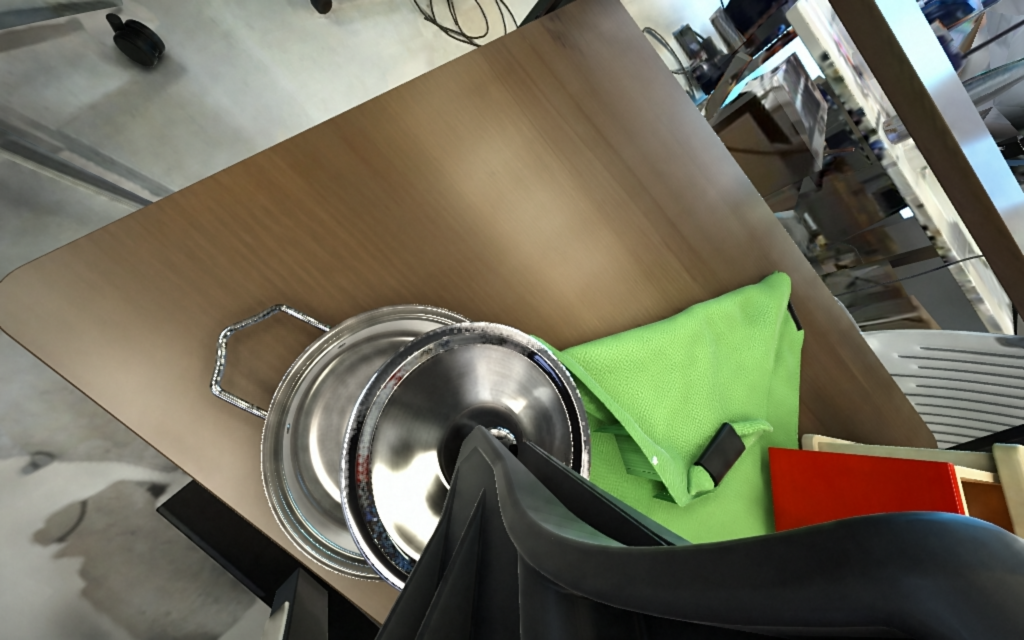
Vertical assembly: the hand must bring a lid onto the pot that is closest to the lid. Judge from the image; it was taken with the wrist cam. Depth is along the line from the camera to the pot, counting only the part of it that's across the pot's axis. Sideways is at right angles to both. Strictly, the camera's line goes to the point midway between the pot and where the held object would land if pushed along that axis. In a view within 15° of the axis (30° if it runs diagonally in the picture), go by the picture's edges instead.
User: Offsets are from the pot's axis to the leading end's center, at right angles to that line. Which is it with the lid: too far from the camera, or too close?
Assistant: Too far from the camera, 23.7 mm.

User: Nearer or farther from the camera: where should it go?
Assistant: nearer

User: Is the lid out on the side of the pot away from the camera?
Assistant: Yes

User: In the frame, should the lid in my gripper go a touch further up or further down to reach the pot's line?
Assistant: up

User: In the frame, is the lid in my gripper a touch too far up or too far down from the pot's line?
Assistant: down

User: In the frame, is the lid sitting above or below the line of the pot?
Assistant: Below
